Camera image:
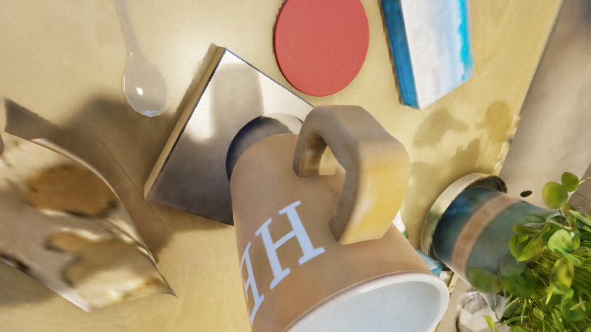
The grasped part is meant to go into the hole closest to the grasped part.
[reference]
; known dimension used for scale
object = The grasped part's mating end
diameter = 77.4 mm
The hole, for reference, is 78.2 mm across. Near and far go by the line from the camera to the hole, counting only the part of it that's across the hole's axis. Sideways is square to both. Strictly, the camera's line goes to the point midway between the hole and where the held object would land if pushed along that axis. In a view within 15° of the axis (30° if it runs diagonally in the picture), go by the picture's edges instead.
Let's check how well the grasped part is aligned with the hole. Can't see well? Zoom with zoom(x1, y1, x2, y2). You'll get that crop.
zoom(140, 2, 470, 332)
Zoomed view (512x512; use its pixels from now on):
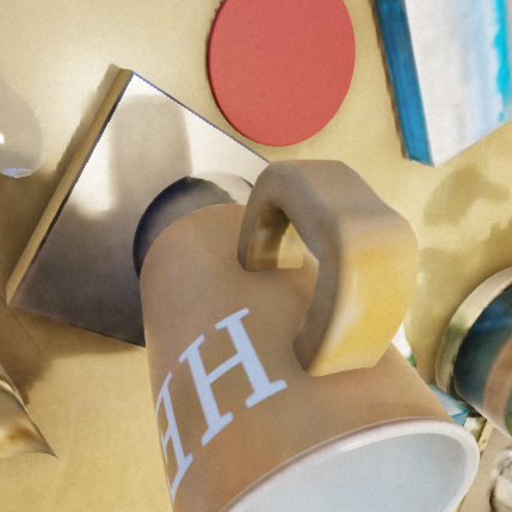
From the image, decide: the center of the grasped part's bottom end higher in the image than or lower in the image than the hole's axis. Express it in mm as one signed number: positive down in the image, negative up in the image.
5.5
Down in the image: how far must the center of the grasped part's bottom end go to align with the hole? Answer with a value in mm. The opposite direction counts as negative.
-5.5
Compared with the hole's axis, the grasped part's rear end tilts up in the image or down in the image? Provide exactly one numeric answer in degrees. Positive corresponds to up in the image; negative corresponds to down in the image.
-12
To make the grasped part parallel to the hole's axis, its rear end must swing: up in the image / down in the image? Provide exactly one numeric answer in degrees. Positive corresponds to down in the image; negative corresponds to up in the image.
-12
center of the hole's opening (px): (208, 245)
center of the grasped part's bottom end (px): (216, 269)
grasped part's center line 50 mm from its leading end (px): (250, 340)
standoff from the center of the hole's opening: 17.9 mm
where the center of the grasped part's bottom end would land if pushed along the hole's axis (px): (203, 256)
